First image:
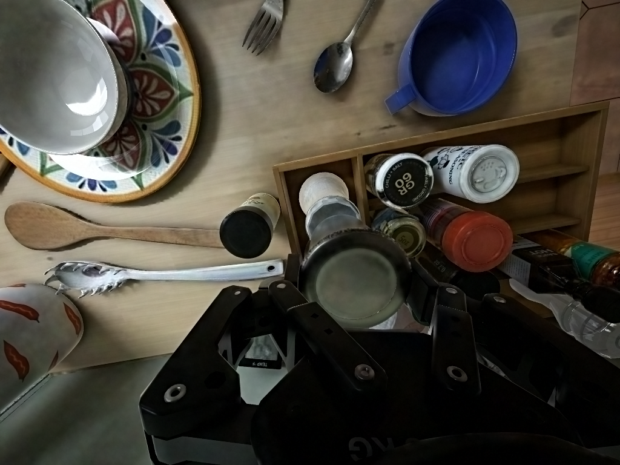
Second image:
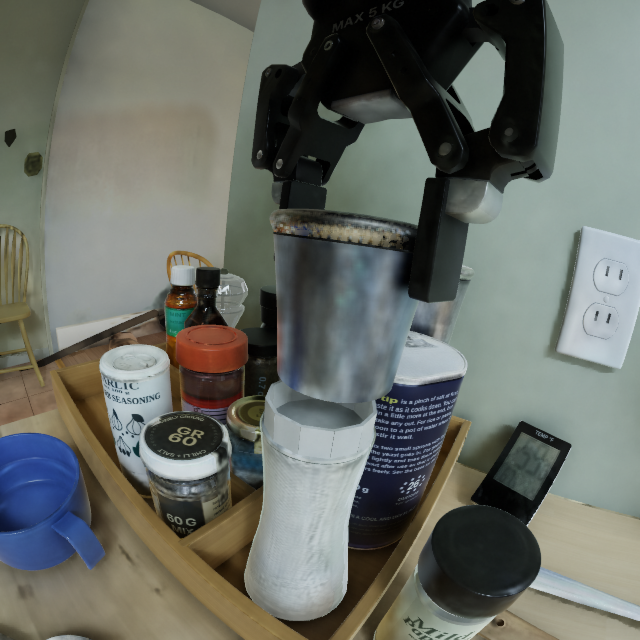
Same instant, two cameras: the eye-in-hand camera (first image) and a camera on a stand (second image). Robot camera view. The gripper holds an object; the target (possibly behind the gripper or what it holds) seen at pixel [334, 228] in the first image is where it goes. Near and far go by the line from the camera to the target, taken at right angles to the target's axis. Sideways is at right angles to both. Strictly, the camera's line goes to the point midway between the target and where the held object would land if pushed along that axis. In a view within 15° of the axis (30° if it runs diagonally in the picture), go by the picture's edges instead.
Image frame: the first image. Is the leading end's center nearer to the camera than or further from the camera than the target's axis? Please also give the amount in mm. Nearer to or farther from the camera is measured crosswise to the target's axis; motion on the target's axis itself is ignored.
11.9 mm further
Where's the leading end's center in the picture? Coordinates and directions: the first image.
(340, 243)
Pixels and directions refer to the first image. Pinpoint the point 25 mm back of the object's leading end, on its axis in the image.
(345, 256)
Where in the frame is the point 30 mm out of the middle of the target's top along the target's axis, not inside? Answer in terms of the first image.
(339, 240)
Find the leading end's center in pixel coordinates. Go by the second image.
(335, 374)
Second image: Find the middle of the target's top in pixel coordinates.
(321, 398)
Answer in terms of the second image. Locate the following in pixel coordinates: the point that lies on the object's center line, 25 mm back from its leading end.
(343, 316)
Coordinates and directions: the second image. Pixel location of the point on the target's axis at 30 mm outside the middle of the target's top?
(331, 325)
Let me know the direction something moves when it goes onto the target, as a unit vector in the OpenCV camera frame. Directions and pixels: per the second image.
[-0.11, 0.95, 0.28]
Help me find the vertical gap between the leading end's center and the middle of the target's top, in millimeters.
5.8
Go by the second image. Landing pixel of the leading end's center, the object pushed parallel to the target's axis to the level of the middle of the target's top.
(333, 386)
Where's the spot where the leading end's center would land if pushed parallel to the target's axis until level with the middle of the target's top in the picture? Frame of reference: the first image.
(339, 241)
